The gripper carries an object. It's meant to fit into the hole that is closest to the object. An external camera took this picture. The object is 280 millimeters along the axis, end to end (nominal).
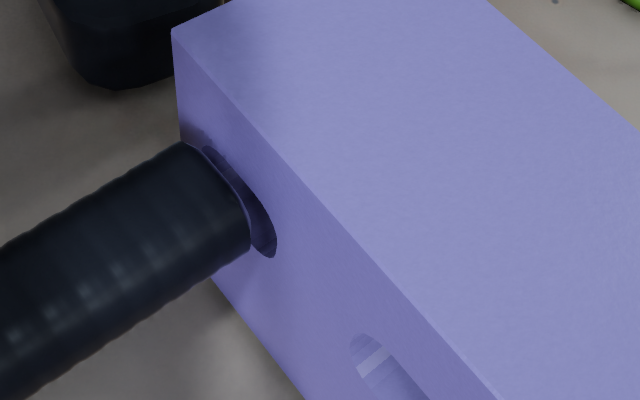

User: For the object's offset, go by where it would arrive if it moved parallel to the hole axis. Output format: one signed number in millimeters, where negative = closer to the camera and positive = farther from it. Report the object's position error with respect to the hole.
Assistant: -1.5
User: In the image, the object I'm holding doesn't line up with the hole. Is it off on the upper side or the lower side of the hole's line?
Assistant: upper
